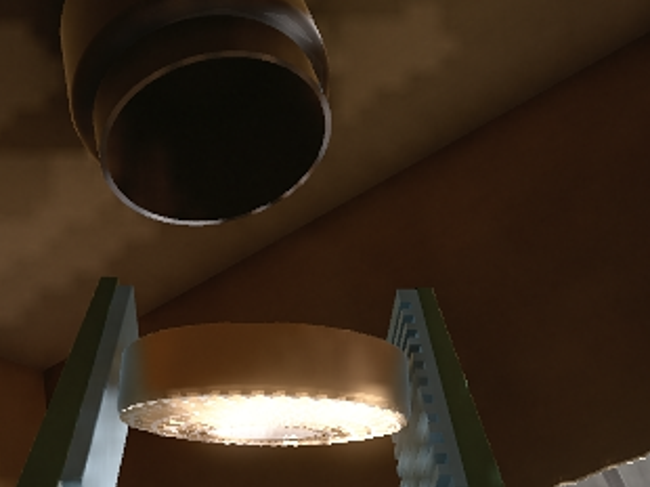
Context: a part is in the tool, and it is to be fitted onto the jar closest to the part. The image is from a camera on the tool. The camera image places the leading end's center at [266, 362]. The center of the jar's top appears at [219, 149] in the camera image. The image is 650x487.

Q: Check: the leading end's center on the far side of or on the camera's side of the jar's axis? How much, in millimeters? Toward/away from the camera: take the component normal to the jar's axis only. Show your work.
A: Leading end at [266, 362], jar at [219, 149]
Gap along the axis ≈ 37.7 mm
Pushed straight on, it lands at [225, 216]
Its miss has a component of 65.1 px away from the camera
Scale that way ≈ 3.12 px/mm
Offset = 65.1 / 3.12 = 20.9 mm
=> far side, 20.9 mm

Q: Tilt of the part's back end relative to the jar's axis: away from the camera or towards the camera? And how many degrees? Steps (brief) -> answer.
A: If it were straight, the part would be seen about 65° from end-on
It's seen about 76° from end-on
Its back end leans 76 - 65 = 11° away from the camera, so its leading end points towards the camera
=> away, 11°

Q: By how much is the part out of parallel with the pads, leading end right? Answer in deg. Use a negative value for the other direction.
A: 0

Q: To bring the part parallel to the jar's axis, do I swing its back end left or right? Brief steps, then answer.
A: Leading end at [266, 362]
10 mm back along its center line: [265, 414]
If it were straight, that would be at [279, 409]
The difference has a component of 15.6 px left
At about 5.3 px/mm, that's 15.6 / 5.3 = 2.9 mm
Its back end leans asin(2.9 / 10) = 17° that way, so its leading end points right
=> right

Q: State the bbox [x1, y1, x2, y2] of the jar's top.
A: [99, 51, 332, 223]

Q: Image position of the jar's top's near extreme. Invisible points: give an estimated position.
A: [194, 55]

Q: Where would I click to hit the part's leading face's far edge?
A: [282, 390]

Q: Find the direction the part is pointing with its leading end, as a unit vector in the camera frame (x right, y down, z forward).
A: [0.01, -0.93, 0.36]
